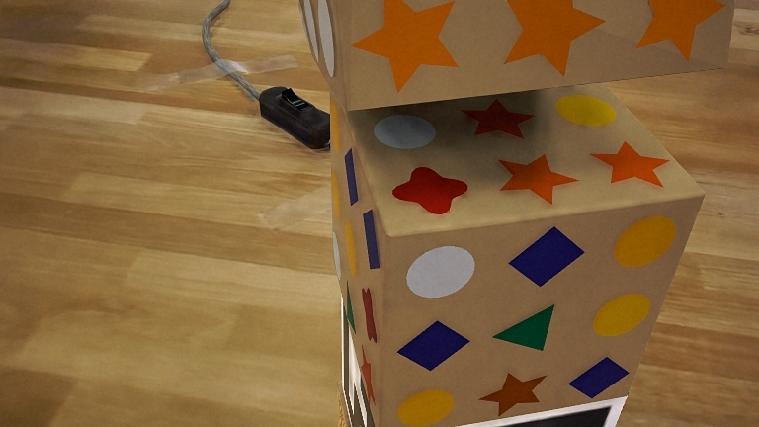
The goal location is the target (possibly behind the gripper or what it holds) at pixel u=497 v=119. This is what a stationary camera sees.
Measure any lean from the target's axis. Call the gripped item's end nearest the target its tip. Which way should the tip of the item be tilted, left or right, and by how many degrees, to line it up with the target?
Left, 8.9 degrees
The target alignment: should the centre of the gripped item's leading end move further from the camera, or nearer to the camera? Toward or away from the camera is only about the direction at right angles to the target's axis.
further
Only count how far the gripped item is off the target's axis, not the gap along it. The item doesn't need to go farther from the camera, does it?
Yes, it does.
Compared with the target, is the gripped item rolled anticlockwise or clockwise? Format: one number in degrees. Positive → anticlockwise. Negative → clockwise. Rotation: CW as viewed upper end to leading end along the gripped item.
-1.2
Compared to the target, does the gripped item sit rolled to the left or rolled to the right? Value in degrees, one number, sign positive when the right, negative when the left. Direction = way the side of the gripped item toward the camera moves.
-1.2
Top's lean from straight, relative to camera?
17.0° away from the camera.
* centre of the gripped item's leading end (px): [484, 61]
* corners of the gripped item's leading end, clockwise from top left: [305, 56], [567, 29], [737, 69], [346, 115]
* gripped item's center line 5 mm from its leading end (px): [483, 32]
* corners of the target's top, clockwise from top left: [326, 62], [571, 42], [712, 191], [387, 233]
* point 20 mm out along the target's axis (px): [512, 21]
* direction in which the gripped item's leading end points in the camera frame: [0.07, 0.93, 0.36]
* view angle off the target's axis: 58.8 degrees
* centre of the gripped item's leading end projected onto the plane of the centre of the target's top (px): [474, 133]
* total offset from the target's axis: 7 mm
